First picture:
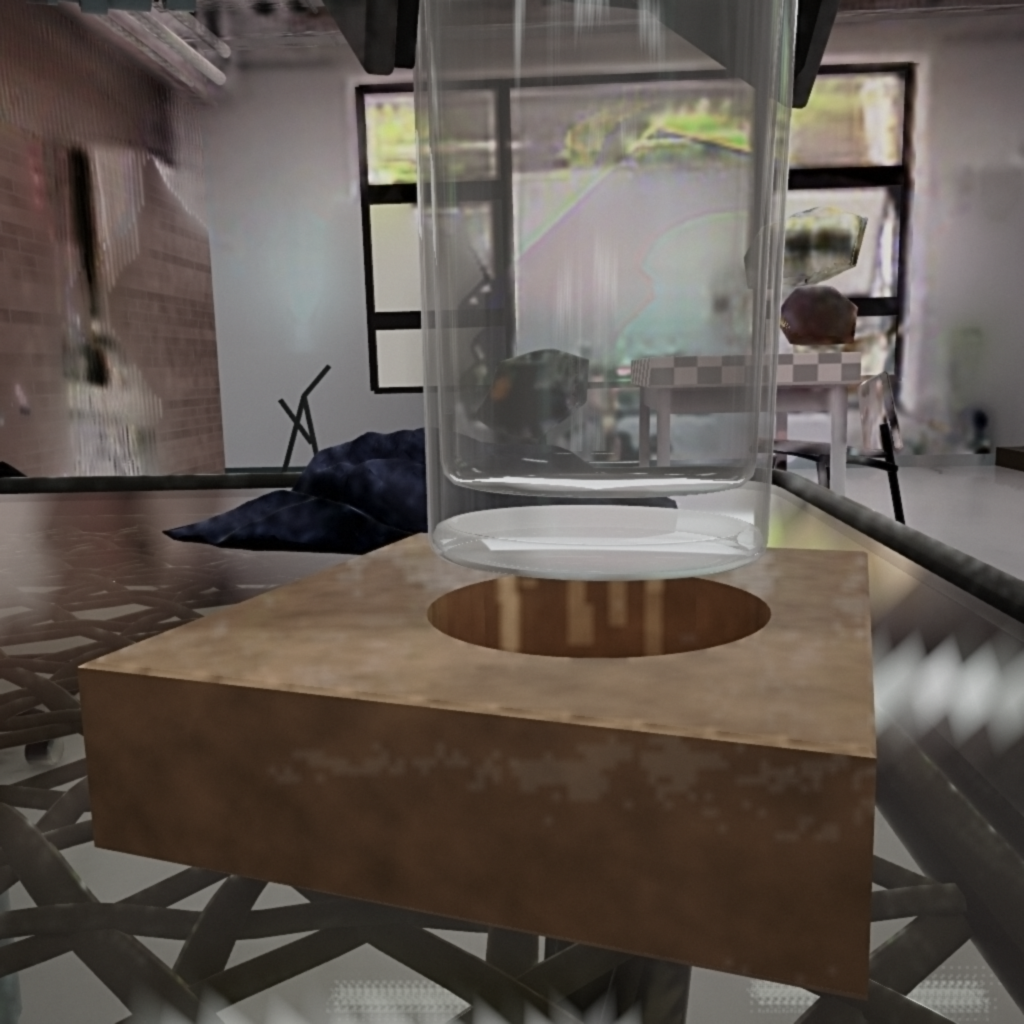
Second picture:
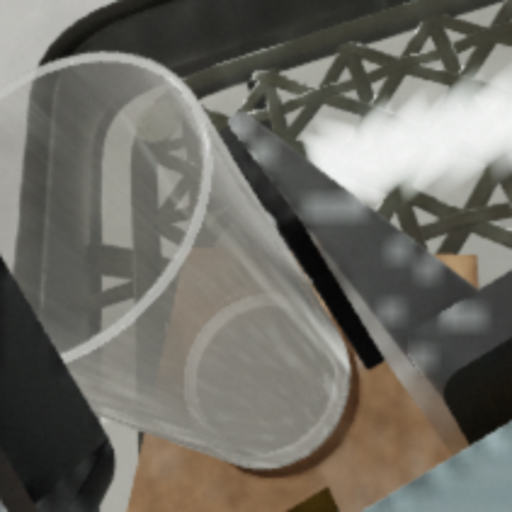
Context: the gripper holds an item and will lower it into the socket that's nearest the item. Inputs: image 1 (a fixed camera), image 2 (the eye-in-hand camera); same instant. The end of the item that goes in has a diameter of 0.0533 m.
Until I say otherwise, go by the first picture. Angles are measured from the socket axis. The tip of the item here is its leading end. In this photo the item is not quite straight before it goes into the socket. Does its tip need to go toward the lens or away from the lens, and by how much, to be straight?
Away from the lens, 2°
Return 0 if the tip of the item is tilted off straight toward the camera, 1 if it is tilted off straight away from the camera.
0
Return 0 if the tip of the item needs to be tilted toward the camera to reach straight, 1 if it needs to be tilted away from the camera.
1
